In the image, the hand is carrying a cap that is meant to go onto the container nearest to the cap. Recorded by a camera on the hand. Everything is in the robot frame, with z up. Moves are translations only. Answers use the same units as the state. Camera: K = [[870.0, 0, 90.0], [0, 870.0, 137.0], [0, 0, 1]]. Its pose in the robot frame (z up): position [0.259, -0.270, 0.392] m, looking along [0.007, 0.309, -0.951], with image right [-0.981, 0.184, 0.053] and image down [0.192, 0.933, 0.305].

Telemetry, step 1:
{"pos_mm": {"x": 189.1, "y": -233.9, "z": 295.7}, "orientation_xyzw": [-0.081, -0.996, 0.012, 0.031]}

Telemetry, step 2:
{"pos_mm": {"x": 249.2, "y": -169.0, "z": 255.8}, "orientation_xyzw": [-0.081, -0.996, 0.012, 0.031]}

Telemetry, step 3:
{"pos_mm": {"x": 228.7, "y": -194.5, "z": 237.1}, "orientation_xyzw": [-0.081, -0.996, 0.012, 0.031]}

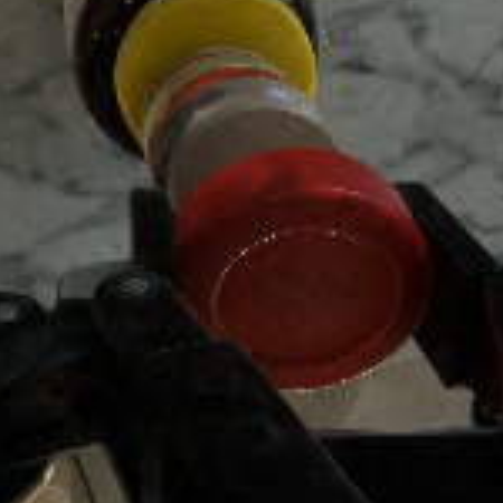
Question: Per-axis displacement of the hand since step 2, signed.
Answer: {"x": -20.5, "y": -25.5, "z": -18.7}
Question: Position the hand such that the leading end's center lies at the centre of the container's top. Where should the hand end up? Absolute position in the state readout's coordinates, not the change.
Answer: {"x": 224.5, "y": -189.1, "z": 197.1}
